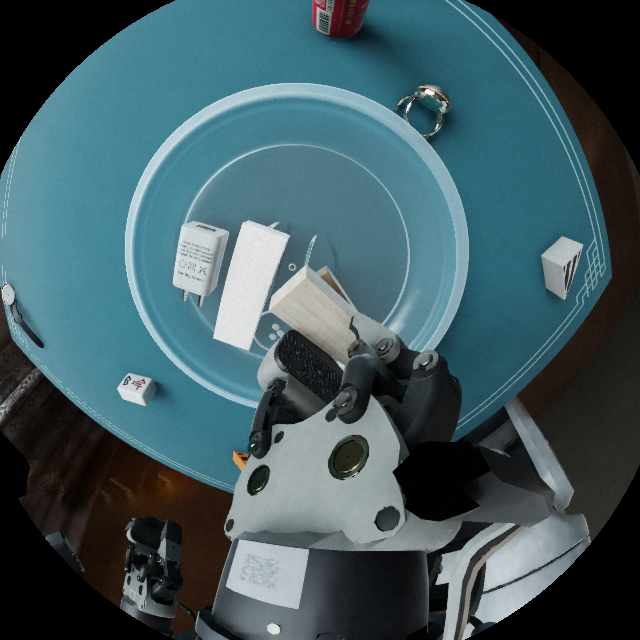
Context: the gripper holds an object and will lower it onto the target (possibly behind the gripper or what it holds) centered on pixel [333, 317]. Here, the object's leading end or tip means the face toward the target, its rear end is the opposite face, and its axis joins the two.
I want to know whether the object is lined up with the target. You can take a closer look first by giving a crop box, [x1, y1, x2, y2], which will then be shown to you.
[210, 210, 420, 420]
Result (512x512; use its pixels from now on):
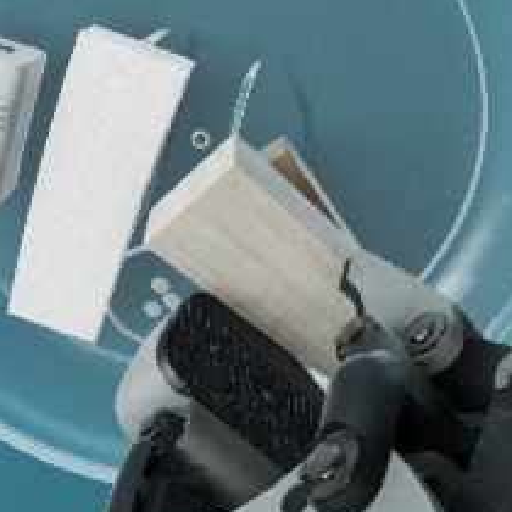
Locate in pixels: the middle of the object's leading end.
[314, 277]
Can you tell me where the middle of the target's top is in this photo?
[301, 261]
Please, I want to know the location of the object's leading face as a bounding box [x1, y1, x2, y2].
[149, 131, 445, 379]
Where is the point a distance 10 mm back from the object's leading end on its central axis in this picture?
[318, 301]
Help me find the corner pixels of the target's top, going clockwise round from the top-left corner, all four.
[194, 207], [287, 147], [395, 309], [312, 354]
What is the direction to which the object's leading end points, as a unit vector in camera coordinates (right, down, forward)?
[-0.04, -0.62, 0.78]
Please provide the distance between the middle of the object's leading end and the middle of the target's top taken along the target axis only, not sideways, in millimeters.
8.4 mm
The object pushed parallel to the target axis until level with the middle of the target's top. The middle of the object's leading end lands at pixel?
[311, 261]
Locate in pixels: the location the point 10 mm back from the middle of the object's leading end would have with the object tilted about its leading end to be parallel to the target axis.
[317, 296]
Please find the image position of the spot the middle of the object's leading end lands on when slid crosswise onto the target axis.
[303, 276]
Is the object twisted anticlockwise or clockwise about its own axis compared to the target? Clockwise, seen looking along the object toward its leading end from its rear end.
anticlockwise
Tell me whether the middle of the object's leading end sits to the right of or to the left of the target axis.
right
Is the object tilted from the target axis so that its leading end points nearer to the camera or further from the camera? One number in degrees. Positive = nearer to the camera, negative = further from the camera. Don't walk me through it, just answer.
+9
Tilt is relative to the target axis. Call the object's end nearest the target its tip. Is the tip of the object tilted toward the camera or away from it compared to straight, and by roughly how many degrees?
Toward the camera, 9°
